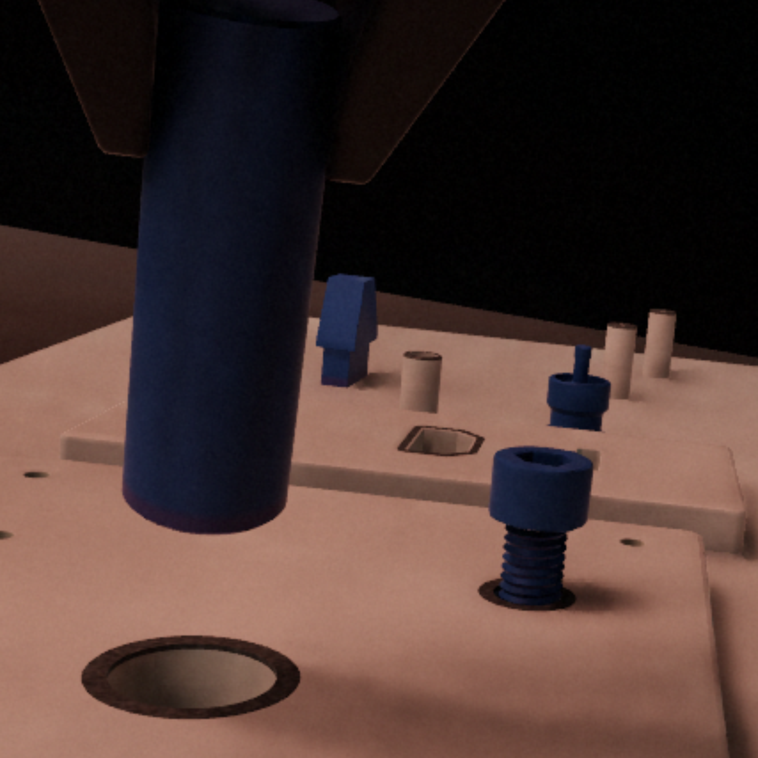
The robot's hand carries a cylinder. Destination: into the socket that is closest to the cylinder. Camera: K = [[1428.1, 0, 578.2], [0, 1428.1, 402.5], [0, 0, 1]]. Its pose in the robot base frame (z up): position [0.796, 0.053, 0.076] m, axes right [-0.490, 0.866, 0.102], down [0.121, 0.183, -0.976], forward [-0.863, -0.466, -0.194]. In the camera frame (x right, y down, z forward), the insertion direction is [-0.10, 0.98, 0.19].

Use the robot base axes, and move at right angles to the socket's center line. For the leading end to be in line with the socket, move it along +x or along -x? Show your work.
Move right ≈ -0.3 mm, along [-0.68, 0.73, 0.00]
Move to the far side ≈ 2.3 mm, along [-0.73, -0.68, 0.00]
x: -0.3 × -0.68 + 2.3 × -0.73 = -1.5 mm
So: -x
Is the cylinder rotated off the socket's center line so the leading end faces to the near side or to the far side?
far side
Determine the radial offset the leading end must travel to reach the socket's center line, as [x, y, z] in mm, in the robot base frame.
[-1.5, -1.8, 0.0]
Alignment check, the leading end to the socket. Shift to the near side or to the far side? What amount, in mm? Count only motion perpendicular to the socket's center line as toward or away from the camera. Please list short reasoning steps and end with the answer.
Leading end at (205, 496), socket at (193, 674)
Gap along the axis ≈ 19.9 mm
Pushed straight in, it lands at (195, 683)
Its miss has a component of 8.8 px to the near side
Scale that way ≈ 3.84 px/mm
Offset = 8.8 / 3.84 = 2.3 mm
So: 2.3 mm to the far side
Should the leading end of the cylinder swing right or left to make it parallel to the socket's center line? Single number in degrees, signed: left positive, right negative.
-2
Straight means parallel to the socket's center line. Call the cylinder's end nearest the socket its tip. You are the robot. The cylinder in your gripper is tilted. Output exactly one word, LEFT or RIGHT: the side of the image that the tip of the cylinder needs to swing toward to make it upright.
RIGHT
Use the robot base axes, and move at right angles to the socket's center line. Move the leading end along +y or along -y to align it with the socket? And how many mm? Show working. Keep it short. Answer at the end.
Move right ≈ -0.3 mm, along [-0.68, 0.73, 0.00]
Move to the far side ≈ 2.3 mm, along [-0.73, -0.68, 0.00]
y: -0.3 × 0.73 + 2.3 × -0.68 = -1.8 mm
So: 1.8 mm -y
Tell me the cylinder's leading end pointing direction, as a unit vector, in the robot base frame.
[-0.14, -0.18, -0.97]
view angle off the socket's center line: 67°
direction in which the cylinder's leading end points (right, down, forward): [-0.19, 0.90, 0.40]
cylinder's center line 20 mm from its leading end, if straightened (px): (215, 298)
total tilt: 14°
